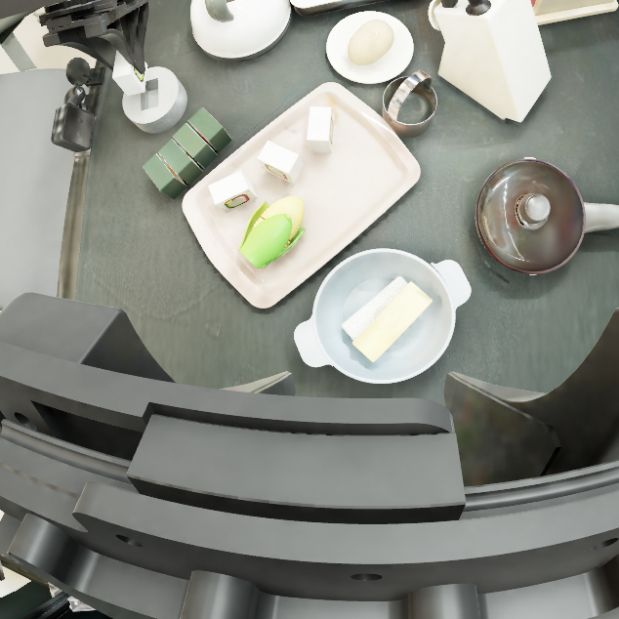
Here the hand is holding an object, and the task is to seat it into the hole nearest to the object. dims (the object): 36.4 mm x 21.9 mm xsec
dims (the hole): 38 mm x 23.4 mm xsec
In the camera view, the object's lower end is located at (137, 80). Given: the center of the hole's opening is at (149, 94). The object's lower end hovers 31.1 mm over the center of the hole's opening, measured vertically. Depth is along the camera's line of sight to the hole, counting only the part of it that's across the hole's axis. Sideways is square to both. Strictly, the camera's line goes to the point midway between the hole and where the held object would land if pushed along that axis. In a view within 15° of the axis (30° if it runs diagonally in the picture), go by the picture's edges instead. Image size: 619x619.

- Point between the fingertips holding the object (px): (134, 74)
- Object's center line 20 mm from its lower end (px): (130, 70)
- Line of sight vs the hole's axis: 39 degrees
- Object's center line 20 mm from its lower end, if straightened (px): (129, 71)
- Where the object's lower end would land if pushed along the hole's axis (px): (149, 93)

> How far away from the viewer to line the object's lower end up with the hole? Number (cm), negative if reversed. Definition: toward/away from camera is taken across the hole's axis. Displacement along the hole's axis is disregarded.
-0.04

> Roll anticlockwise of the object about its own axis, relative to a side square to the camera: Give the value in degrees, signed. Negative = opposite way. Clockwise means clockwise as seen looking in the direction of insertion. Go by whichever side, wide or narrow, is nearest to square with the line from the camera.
-35

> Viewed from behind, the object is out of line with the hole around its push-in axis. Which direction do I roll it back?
Counterclockwise

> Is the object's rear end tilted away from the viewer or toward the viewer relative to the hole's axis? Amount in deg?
3 degrees away
